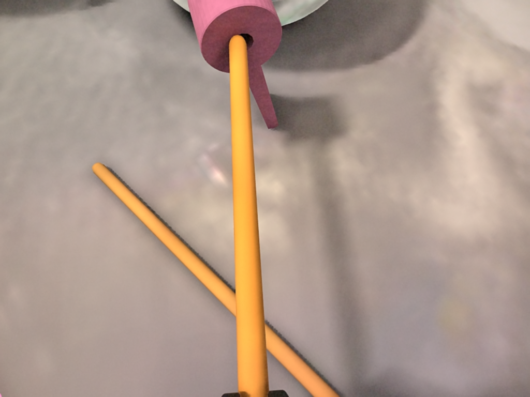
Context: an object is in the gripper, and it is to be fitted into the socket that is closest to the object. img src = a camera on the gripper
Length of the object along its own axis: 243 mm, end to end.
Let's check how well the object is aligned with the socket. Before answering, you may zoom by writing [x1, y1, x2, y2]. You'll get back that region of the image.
[180, 0, 280, 100]
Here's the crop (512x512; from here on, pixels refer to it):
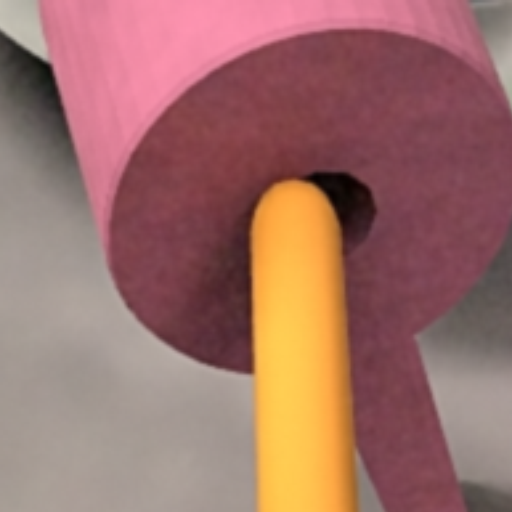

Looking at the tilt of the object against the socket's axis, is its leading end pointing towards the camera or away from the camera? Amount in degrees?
5° away

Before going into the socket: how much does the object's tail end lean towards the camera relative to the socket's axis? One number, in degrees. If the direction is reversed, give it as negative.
5

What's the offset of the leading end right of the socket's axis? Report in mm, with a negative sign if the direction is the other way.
-1.4

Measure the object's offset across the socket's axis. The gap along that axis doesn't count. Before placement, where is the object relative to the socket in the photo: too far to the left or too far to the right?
It's too far to the left.

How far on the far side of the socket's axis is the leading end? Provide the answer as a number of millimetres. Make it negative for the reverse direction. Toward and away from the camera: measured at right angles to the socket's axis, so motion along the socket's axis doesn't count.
-3.5
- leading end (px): x=294, y=209
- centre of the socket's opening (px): x=318, y=220
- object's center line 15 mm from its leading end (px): x=301, y=365
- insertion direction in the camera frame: [-0.27, -0.90, 0.34]
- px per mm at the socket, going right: 13.2
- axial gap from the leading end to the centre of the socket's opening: 1.7 mm
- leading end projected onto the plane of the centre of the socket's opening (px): x=289, y=192
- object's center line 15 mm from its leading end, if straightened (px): x=347, y=366
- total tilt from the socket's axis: 12°
